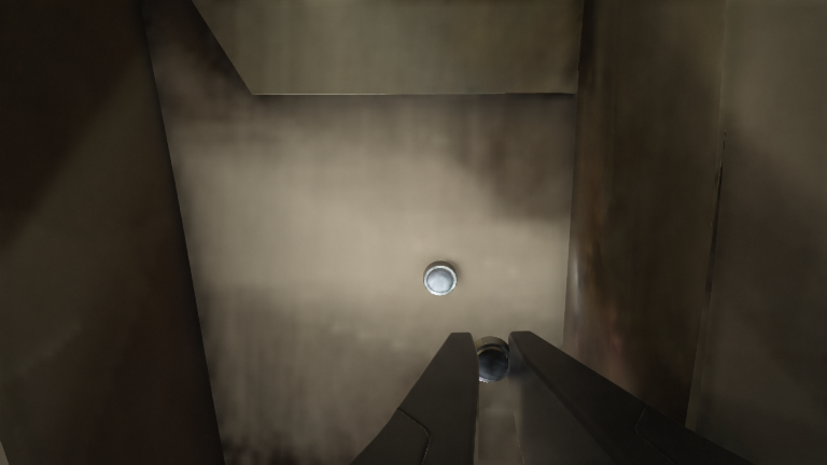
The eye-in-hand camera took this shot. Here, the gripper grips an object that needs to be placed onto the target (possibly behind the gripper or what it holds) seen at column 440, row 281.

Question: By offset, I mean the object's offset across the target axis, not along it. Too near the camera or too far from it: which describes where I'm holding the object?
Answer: Too far from it.
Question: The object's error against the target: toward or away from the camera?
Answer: Away
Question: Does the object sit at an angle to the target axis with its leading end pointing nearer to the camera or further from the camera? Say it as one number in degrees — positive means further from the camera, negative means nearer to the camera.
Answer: 3.7
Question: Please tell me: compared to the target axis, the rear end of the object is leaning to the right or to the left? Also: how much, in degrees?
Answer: 2.0 degrees right
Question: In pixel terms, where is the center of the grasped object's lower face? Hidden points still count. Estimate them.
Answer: (489, 355)
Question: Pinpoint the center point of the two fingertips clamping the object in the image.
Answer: (483, 356)
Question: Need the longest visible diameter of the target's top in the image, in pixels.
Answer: 34
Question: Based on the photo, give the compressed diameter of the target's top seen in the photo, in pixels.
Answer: 31
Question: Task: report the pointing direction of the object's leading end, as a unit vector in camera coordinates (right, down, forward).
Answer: [0.01, -0.26, 0.97]
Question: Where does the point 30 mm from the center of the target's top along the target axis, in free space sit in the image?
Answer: (442, 341)
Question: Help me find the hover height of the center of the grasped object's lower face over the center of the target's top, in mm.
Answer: 34
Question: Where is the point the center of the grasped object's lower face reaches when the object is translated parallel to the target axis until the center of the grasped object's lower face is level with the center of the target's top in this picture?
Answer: (475, 283)
